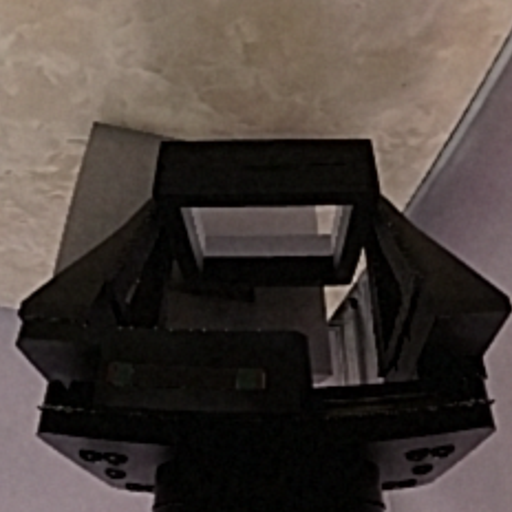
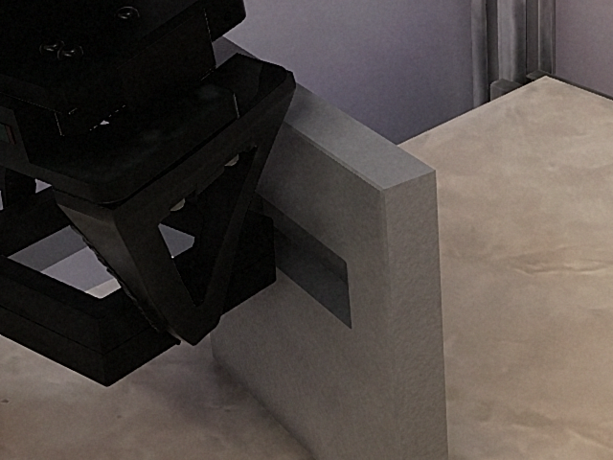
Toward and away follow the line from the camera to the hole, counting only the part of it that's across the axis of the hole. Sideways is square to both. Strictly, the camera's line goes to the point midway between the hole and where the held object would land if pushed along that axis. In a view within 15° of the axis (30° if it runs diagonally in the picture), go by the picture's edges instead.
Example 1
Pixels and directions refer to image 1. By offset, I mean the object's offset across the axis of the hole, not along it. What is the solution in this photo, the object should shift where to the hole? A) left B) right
A

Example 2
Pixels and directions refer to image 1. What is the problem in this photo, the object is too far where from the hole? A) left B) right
B

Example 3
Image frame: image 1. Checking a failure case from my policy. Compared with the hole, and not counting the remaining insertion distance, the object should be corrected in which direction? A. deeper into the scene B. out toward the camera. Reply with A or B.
B

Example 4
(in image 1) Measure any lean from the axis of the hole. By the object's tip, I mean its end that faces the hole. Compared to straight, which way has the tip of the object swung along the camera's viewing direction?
Away from the camera

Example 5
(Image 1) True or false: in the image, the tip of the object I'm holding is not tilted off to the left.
True

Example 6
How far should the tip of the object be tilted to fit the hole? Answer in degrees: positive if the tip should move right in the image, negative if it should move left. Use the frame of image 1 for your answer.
-17°
